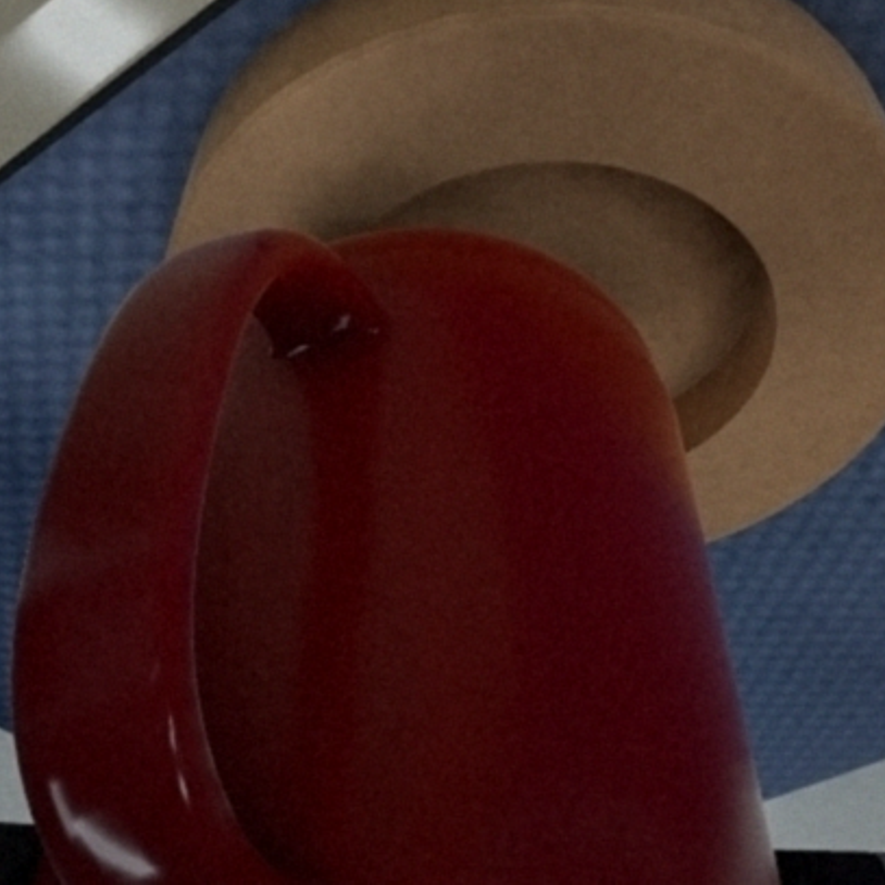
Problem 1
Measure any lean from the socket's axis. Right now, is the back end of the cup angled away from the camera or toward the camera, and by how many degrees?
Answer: Toward the camera, 2 degrees
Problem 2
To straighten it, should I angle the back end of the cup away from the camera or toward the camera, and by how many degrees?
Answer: Away from the camera, 2 degrees
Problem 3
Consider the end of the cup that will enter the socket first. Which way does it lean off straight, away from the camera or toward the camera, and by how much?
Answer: Away from the camera, 2°
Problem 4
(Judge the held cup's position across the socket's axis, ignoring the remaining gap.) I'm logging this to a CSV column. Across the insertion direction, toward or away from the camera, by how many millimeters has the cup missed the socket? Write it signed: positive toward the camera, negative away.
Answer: 7
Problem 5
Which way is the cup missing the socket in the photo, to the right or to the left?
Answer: It's missing it to the left.
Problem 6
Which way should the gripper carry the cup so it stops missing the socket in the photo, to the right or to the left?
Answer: It should carry it to the right.
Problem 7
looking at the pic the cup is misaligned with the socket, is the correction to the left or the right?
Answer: to the right
